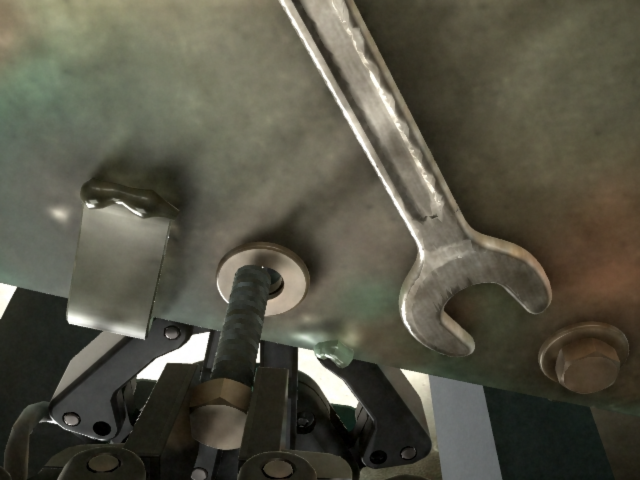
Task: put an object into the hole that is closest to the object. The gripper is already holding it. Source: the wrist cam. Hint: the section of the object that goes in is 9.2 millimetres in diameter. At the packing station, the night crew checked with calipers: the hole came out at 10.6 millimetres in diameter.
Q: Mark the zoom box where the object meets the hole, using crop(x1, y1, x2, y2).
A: crop(190, 210, 350, 370)
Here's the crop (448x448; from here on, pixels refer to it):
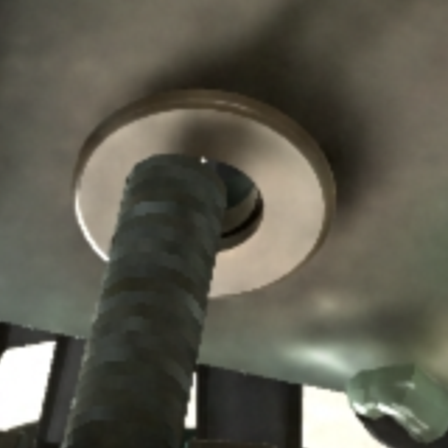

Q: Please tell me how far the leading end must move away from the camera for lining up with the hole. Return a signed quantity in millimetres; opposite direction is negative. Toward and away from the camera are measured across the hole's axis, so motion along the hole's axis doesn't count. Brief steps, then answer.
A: Leading end at (177,187), hole at (202,206)
Gap along the axis ≈ 1.5 mm
Pushed straight in, it lands at (178,176)
Its miss has a component of 26.6 px nearer to the camera
Scale that way ≈ 8.55 px/mm
Offset = 26.6 / 8.55 = 3.1 mm
Answer: 3.1

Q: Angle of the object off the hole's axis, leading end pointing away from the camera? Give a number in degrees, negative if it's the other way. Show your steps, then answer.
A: Leading end at (177,187)
30 mm back along its center line: (123,438)
If it were straight, that would be at (143,434)
The difference has a component of 6.2 px further from the camera
At about 9.0 px/mm, that's 6.2 / 9.0 = 0.7 mm
Its back end leans asin(0.7 / 30) = 1° that way, so its leading end points nearer to the camera
Answer: -1

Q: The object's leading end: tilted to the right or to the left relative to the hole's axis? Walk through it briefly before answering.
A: Leading end at (177,187)
30 mm back along its center line: (123,438)
If it were straight, that would be at (143,434)
The difference has a component of 19.0 px to the left
At about 12.97 px/mm, that's 19.0 / 12.97 = 1.5 mm
Its back end leans asin(1.5 / 30) = 3° that way, so its leading end points to the right
Answer: Right
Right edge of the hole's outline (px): (264,213)
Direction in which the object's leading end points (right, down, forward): [0.07, -0.61, 0.79]
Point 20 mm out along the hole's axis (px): (183,362)
